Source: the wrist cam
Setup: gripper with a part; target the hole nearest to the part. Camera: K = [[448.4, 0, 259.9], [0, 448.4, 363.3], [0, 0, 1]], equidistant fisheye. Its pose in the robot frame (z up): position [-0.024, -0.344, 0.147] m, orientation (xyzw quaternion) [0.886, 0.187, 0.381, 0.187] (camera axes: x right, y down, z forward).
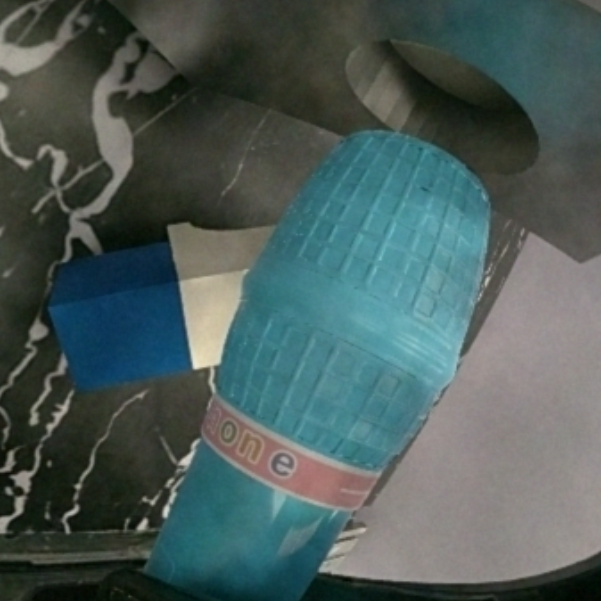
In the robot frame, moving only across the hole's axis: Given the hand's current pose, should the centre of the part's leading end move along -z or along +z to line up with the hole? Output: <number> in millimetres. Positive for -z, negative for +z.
-4
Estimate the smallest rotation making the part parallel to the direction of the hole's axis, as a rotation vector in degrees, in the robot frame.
[8, 0, 4]
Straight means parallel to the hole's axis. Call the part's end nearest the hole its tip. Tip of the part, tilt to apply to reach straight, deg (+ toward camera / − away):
7.9°
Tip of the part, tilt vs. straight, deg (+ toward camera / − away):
-7.9°
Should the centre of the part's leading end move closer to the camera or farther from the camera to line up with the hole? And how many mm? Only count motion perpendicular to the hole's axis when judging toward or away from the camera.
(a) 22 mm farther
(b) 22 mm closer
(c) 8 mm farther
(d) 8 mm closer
d
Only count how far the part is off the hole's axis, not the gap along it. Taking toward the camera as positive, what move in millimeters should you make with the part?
8 mm
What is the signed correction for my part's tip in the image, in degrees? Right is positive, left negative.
4.3°
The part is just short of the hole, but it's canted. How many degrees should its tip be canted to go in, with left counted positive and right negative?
-4.3°
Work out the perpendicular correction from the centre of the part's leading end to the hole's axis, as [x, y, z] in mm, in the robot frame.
[-7.7, 0.0, 3.7]
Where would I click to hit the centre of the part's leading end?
(415, 175)
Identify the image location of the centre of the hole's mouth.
(440, 113)
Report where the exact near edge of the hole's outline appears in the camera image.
(465, 60)
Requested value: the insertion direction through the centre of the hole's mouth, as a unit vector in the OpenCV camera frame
[0.47, -0.86, -0.19]
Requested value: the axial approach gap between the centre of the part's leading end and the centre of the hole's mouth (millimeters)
12
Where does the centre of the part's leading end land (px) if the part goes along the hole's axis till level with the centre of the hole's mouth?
(438, 131)
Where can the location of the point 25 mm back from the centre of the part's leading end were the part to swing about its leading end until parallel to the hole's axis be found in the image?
(362, 273)
